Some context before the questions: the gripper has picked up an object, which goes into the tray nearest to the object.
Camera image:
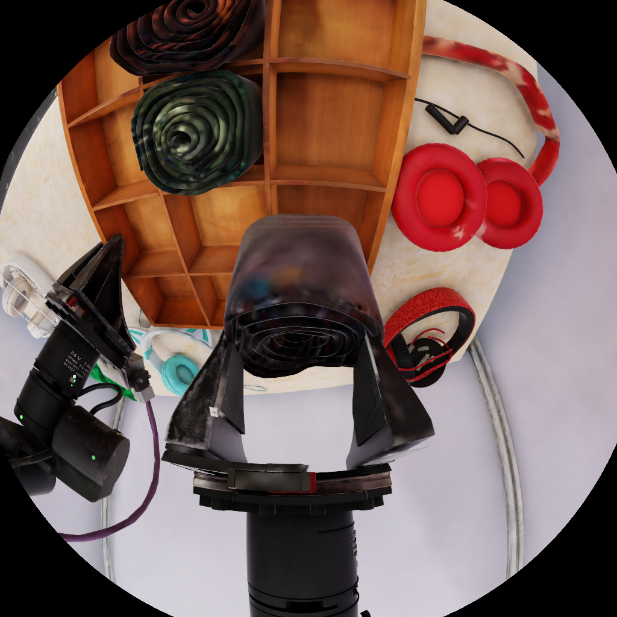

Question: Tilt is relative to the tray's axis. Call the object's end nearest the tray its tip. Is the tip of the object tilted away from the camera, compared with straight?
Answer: No
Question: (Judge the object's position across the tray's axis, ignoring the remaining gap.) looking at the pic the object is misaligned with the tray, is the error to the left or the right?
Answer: to the left
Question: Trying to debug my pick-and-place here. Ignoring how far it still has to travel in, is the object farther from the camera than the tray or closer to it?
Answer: Farther
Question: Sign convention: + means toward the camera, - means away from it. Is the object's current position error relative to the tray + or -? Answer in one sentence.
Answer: The error is -.
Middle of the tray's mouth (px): (324, 234)
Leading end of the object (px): (299, 262)
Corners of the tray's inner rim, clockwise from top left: (270, 184), (385, 192), (364, 275), (274, 272)
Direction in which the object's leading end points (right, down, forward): [-0.03, -0.82, 0.57]
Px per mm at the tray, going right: 1.3
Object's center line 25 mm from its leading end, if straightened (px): (299, 286)
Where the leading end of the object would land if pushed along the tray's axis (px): (299, 242)
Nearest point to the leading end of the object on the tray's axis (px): (327, 253)
